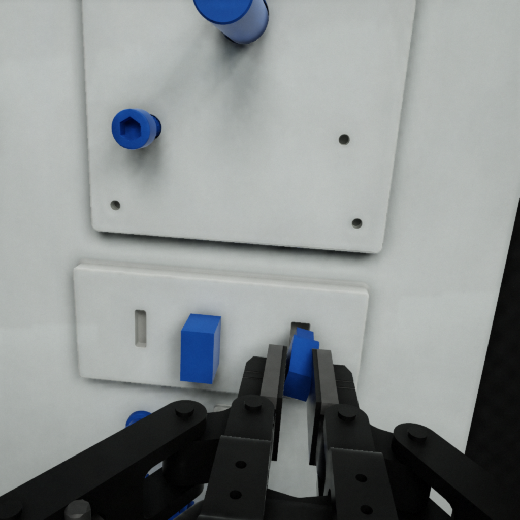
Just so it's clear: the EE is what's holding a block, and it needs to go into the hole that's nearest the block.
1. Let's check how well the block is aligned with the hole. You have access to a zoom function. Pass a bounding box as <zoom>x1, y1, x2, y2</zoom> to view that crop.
<zoom>230, 300, 340, 410</zoom>
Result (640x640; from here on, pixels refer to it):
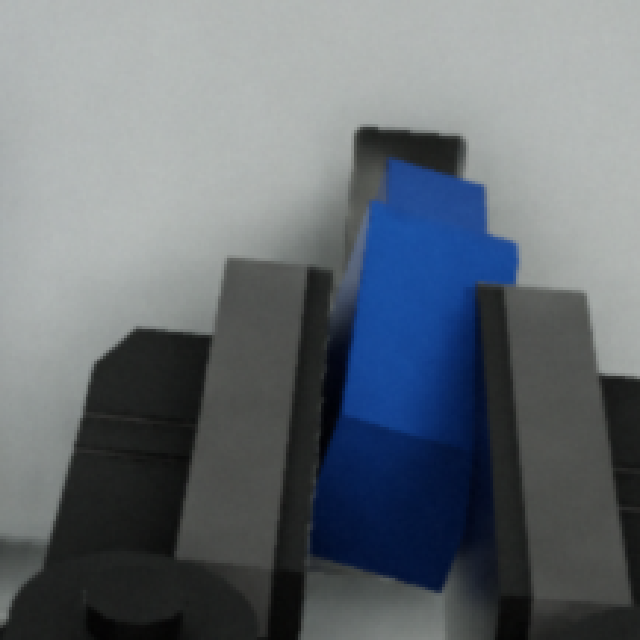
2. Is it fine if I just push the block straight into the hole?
No. Turn the block 14° anticlockwise, as seen from its rear end. Then slide it straight in.
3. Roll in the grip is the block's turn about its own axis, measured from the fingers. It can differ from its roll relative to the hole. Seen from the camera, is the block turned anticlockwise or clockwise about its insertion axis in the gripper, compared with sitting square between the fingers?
Clockwise
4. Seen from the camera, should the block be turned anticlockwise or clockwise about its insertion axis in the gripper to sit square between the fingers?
Anticlockwise
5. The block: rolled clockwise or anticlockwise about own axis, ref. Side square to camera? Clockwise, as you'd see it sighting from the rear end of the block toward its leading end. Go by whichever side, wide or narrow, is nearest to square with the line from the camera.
clockwise
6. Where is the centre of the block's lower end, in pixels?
(396, 289)
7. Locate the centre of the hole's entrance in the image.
(400, 263)
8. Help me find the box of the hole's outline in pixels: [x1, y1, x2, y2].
[338, 130, 464, 393]
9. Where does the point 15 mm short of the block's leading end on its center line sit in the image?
(393, 408)
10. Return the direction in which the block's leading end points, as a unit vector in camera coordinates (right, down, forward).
[0.08, -0.32, 0.94]
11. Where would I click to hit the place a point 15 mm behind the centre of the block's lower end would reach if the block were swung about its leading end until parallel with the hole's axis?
(391, 402)
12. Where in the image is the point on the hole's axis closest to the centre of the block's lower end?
(399, 289)
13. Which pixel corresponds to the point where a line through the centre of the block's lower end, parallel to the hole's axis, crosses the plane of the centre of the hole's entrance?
(397, 264)
